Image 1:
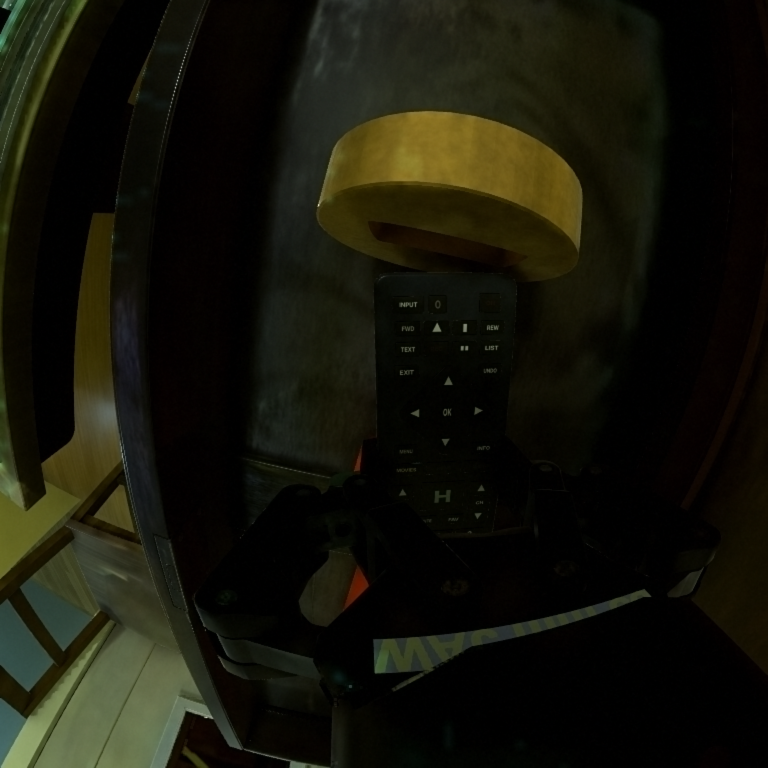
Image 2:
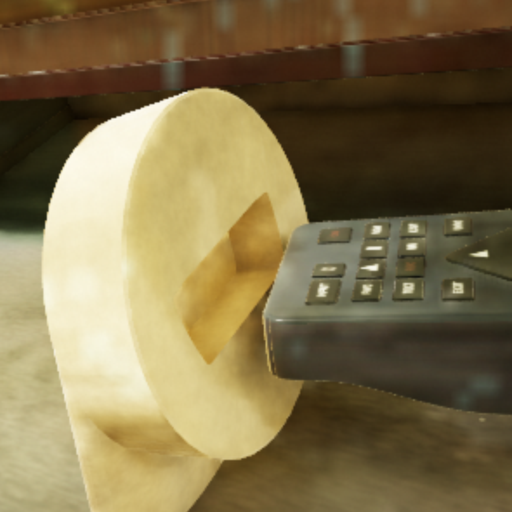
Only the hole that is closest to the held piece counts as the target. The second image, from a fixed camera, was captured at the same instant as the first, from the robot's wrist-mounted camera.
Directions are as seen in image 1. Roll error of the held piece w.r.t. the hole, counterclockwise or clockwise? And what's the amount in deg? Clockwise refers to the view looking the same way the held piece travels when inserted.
2° clockwise

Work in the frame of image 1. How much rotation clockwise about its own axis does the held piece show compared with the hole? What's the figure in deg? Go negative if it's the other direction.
2

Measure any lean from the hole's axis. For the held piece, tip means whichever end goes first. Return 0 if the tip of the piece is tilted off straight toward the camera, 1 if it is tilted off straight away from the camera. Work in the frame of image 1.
0

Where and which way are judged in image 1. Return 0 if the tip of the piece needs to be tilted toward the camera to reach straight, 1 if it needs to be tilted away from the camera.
1

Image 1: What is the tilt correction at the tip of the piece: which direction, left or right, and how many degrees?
Right, 10°

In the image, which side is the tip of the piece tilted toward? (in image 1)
Left

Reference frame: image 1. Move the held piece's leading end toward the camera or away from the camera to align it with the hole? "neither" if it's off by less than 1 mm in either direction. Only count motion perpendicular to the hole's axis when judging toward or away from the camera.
toward
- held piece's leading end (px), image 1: x=443, y=271
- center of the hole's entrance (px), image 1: x=445, y=245
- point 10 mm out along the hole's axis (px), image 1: x=441, y=271
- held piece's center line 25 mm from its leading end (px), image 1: x=443, y=337
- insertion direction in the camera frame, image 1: [0.18, -0.98, -0.08]
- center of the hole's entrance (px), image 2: x=236, y=276
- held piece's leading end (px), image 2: x=279, y=299
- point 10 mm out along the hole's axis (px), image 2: x=275, y=271
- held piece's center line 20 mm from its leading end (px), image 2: x=371, y=296
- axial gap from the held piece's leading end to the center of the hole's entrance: 7.5 mm
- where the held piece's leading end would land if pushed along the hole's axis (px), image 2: x=250, y=302
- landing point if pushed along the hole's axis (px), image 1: x=446, y=252

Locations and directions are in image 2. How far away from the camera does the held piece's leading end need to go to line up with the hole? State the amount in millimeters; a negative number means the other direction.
-6.0

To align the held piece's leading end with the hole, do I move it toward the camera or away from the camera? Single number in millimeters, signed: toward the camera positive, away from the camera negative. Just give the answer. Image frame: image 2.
6.0

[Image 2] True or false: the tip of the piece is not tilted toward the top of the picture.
False

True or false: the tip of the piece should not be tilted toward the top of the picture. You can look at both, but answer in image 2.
True
